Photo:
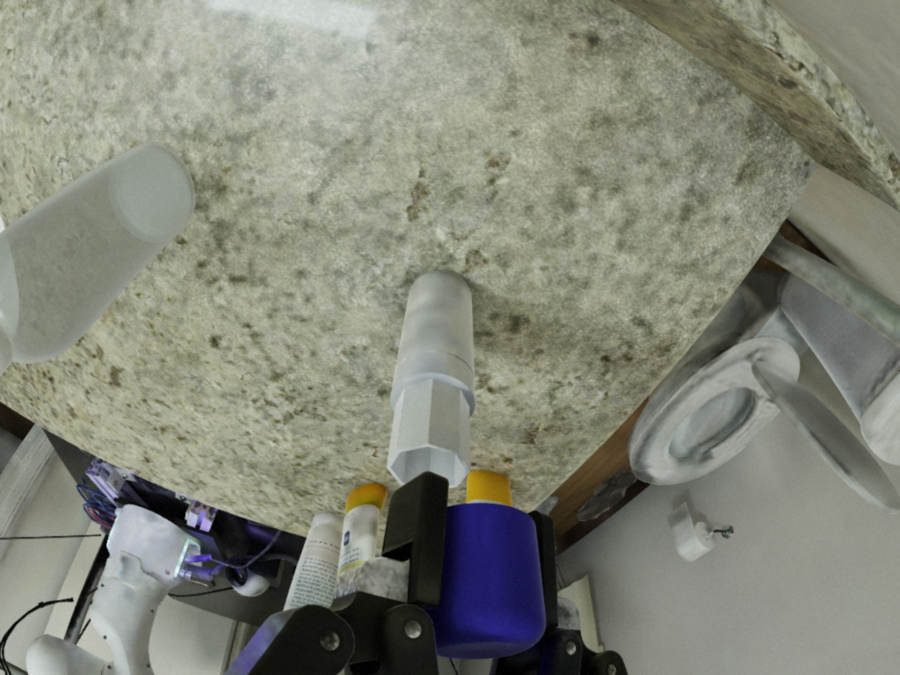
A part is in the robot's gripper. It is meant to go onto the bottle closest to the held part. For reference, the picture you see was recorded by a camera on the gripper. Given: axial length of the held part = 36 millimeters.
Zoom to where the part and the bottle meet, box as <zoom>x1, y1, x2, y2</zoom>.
<zoom>200, 205, 670, 675</zoom>
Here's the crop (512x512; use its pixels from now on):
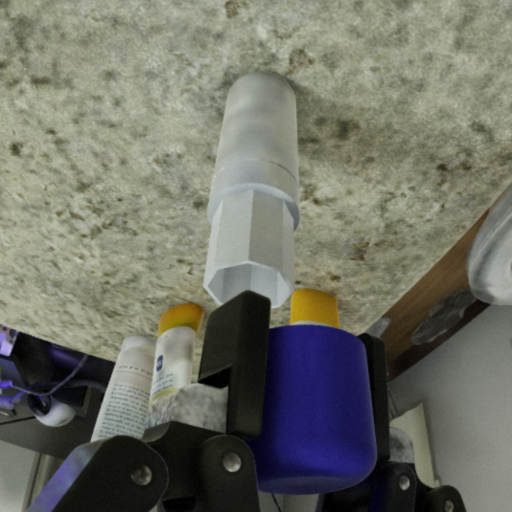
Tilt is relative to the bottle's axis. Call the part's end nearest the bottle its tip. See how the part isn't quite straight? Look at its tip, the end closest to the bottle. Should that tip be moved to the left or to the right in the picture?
Right
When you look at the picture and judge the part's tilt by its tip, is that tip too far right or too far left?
The tip is too far left.
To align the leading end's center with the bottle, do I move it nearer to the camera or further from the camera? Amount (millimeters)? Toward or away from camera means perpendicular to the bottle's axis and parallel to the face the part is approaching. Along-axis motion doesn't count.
13 mm further
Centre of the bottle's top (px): (248, 288)
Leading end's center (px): (299, 358)
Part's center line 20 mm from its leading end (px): (301, 426)
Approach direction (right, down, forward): [0.03, -0.61, 0.79]
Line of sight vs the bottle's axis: 55°
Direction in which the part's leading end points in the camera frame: [0.00, -0.60, 0.80]
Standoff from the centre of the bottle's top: 32 mm
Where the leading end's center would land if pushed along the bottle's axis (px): (298, 266)
